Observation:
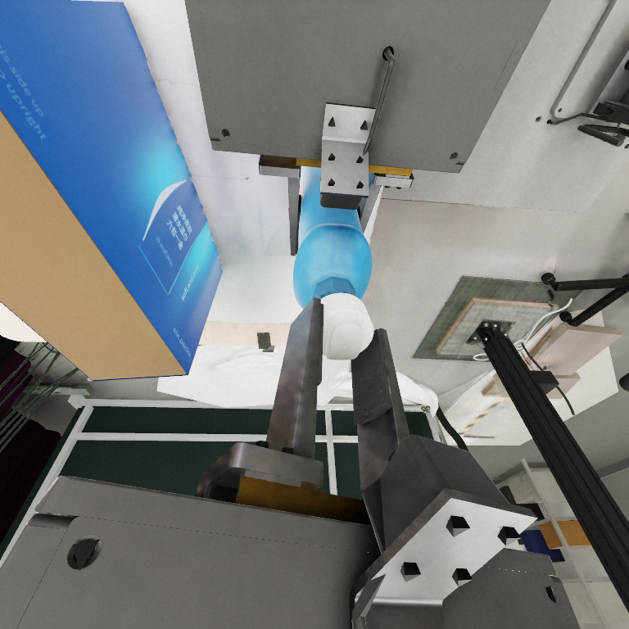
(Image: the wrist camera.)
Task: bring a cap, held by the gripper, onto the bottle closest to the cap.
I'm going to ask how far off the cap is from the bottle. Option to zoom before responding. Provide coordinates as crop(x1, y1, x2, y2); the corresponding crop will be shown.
crop(270, 260, 410, 400)
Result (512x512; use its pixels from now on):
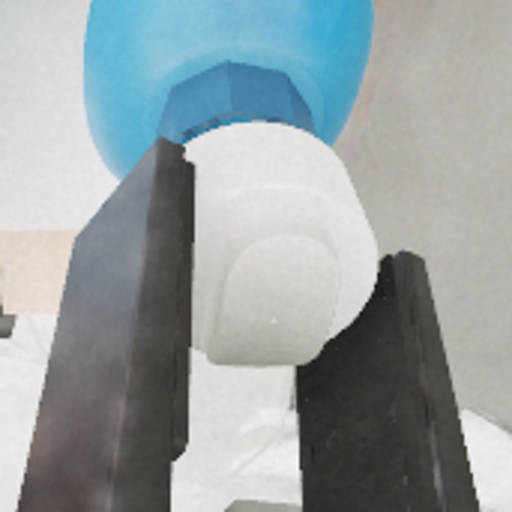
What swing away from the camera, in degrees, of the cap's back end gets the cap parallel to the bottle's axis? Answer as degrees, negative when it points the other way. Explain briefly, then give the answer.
Leading end at (248, 211)
20 mm back along its center line: (268, 298)
If it were straight, that would be at (261, 316)
The difference has a component of 15.5 px towards the camera
At about 4.56 px/mm, that's 15.5 / 4.56 = 3.4 mm
Its back end leans asin(3.4 / 20) = 10° that way, so its leading end points away from the camera
Answer: 10
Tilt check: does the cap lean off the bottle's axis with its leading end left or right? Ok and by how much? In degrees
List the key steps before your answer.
Leading end at (248, 211)
20 mm back along its center line: (268, 298)
If it were straight, that would be at (261, 316)
The difference has a component of 8.7 px right
At about 7.36 px/mm, that's 8.7 / 7.36 = 1.2 mm
Its back end leans asin(1.2 / 20) = 3° that way, so its leading end points left
Answer: 3° left
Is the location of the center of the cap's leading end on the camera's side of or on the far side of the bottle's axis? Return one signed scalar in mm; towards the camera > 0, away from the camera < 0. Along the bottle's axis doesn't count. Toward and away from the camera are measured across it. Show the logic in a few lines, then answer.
Leading end at (248, 211), bottle at (239, 170)
Gap along the axis ≈ 14.8 mm
Pushed straight on, it lands at (240, 145)
Its miss has a component of 25.2 px towards the camera
Scale that way ≈ 4.46 px/mm
Offset = 25.2 / 4.46 = 5.7 mm
Answer: 5.7
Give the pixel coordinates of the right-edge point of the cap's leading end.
(352, 195)
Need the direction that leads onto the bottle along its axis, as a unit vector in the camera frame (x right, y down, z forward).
[-0.03, -0.71, 0.70]
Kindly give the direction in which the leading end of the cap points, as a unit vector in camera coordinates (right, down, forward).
[-0.07, -0.58, 0.81]
